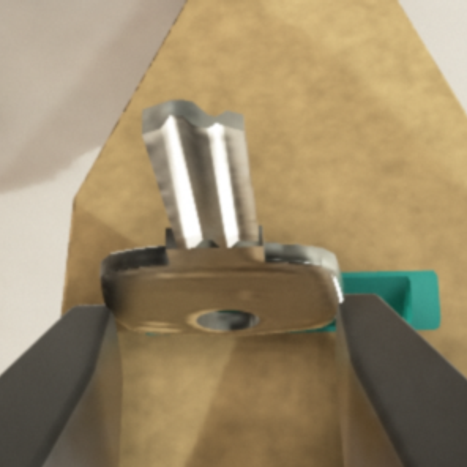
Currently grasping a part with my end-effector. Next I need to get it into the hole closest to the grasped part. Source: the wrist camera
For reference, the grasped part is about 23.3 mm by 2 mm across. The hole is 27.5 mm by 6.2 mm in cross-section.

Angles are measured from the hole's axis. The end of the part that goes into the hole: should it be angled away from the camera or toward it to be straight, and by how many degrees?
Toward the camera, 9°
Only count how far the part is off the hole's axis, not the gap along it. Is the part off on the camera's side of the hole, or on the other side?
the camera's side
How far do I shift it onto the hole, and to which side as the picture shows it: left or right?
6.8 mm to the right
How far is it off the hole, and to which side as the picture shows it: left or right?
6.8 mm to the left
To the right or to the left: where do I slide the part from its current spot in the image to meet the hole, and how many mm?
To the right, 6.8 mm
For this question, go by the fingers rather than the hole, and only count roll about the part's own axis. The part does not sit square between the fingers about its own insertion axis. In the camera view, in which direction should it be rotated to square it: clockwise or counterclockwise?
Counterclockwise
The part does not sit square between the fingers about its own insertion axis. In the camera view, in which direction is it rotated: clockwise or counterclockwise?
Clockwise
